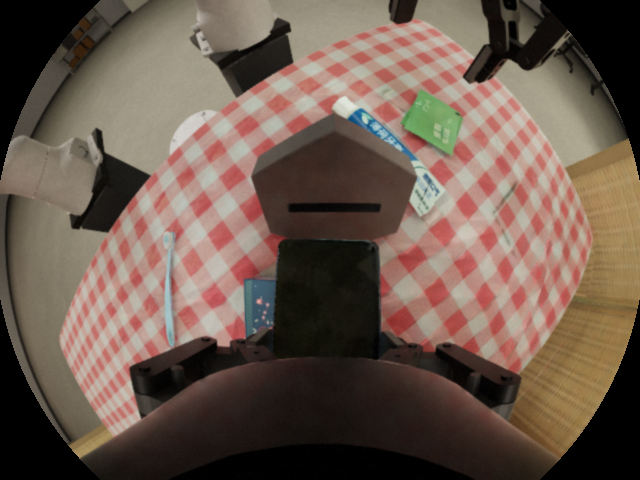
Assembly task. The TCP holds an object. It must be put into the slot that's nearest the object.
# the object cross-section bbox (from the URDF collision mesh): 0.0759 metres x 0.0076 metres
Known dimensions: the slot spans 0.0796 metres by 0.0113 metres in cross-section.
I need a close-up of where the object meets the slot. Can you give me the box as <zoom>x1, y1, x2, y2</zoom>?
<zoom>240, 170, 480, 410</zoom>
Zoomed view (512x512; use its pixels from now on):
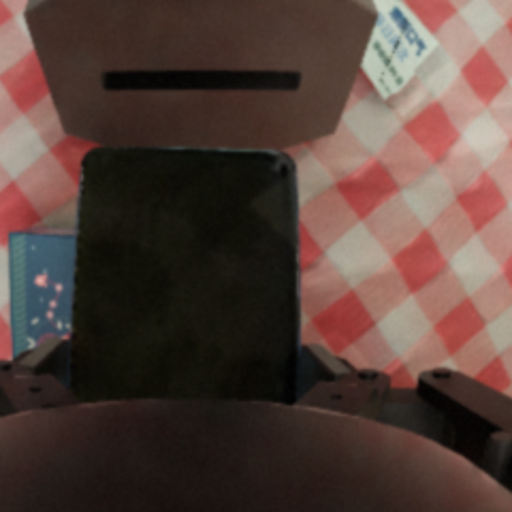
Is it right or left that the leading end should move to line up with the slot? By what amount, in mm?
Right, 5 mm
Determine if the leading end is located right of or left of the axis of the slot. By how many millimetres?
Left, 5 mm
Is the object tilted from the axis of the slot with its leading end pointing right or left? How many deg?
Right, 1°
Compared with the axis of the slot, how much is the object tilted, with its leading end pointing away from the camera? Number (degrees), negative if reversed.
-12
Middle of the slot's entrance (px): [201, 80]
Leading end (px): [188, 149]
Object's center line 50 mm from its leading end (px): [185, 292]
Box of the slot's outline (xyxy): [99, 71, 302, 90]
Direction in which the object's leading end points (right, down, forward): [0.03, -0.93, 0.37]
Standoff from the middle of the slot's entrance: 33 mm
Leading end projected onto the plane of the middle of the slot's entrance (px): [188, 80]
